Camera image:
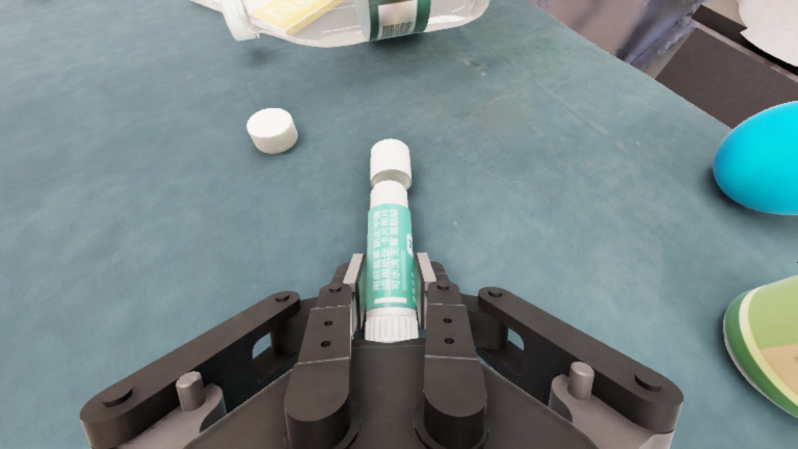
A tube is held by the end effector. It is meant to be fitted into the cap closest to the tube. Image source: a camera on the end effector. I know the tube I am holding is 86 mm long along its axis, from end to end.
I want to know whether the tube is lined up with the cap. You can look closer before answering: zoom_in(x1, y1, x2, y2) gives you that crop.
zoom_in(260, 150, 480, 370)
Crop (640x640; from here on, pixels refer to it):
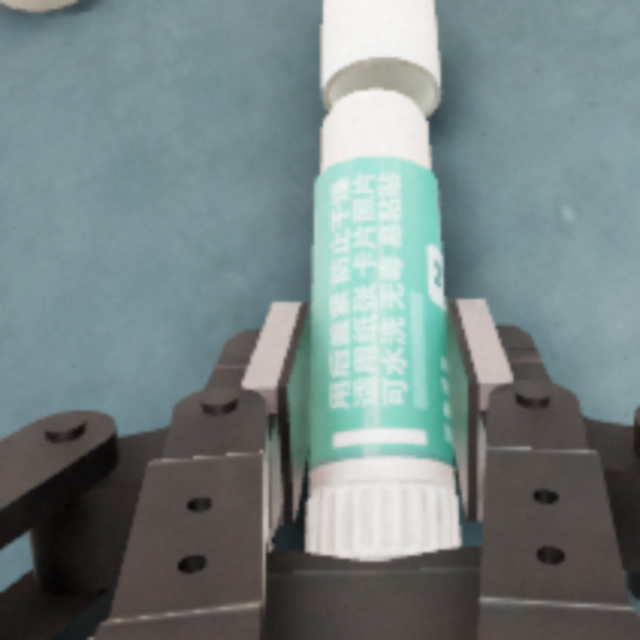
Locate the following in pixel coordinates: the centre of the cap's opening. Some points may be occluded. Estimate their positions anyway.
(381, 96)
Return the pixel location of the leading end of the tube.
(375, 116)
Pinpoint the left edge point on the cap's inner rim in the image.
(329, 98)
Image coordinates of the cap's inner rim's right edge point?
(433, 95)
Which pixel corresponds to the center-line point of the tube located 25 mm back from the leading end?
(377, 224)
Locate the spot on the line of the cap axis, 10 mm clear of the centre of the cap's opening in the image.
(383, 135)
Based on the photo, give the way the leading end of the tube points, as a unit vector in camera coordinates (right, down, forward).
[-0.03, -0.88, 0.47]
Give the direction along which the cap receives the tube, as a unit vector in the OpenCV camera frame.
[-0.04, -0.86, 0.51]
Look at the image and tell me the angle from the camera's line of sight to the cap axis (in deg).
52
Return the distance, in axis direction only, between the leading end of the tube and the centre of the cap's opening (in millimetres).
7
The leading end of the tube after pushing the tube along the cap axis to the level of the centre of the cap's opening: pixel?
(374, 91)
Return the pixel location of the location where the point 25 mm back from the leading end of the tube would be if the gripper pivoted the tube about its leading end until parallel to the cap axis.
(378, 222)
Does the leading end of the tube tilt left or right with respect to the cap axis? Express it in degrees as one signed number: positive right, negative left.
1
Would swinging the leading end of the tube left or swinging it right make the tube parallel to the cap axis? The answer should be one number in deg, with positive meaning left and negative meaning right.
1
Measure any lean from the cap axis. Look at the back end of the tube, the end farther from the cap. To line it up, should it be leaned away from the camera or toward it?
Toward it
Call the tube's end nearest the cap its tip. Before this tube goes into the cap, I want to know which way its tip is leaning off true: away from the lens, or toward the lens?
Toward the lens
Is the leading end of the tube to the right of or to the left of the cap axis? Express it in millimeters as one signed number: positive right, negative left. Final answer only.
-2
